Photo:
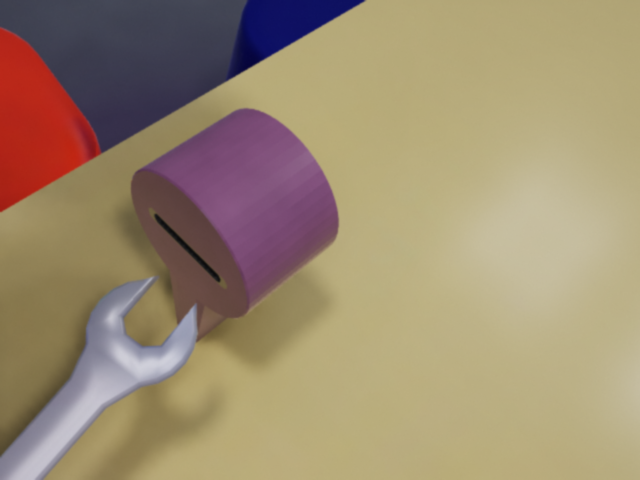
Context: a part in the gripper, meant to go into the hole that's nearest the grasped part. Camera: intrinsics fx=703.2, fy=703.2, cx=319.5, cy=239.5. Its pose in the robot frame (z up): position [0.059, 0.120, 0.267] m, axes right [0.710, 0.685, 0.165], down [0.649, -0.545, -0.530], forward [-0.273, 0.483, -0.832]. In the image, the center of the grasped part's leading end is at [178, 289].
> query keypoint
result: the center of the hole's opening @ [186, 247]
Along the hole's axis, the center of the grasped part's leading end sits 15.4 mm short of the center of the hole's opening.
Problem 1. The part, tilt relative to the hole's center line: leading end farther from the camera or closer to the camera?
closer

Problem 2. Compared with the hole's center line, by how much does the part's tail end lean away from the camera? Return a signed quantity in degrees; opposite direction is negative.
8

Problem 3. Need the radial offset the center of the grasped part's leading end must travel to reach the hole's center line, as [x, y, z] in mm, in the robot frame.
[-14.3, 0.0, -10.1]

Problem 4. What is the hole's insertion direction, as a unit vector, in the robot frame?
[0.00, 1.00, 0.00]
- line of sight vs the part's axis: 81 degrees

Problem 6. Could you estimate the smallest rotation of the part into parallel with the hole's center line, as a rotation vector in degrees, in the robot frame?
[-12, 0, -8]

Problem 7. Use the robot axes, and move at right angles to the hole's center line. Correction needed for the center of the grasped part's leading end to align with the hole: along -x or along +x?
-x

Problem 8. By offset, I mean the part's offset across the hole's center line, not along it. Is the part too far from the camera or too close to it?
Too close to the camera, by 15.0 mm.

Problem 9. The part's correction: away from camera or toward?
Away from the camera.
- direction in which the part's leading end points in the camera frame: [0.60, -0.73, 0.34]
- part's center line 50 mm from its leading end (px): [56, 427]
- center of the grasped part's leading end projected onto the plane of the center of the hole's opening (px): [217, 260]

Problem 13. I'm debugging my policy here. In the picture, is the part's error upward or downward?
Downward

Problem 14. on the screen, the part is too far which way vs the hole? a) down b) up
a

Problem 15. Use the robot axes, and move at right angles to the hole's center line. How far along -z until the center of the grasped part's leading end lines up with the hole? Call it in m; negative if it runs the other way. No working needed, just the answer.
0.0101

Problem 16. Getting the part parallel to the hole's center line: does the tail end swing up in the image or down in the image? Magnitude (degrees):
up, 12 degrees
